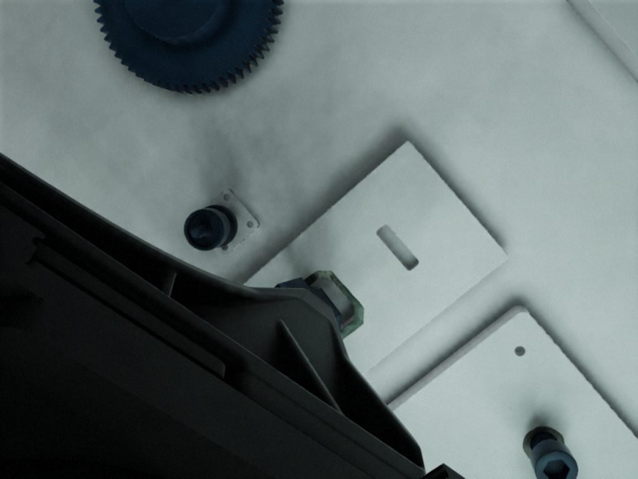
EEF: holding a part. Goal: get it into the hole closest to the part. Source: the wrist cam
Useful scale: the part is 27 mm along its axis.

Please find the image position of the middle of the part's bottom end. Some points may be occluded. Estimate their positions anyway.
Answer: [322, 309]

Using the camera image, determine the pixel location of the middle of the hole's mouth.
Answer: [332, 302]

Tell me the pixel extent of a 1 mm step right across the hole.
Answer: 3.0

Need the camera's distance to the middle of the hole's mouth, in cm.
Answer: 21.3 cm

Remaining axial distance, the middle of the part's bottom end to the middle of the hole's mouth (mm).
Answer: Unclear when looking along the axis: about 0 to 7 mm. A side view would settle it.

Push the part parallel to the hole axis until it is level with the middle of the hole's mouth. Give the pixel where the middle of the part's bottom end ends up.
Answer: [323, 306]

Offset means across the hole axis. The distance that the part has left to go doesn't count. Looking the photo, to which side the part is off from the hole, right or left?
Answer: Left

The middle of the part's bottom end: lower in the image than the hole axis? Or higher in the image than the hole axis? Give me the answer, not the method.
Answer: lower

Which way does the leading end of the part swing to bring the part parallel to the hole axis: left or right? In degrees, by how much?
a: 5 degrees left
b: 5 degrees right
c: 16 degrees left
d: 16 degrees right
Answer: c

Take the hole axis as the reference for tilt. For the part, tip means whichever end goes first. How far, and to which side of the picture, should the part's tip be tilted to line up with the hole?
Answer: 16° to the left
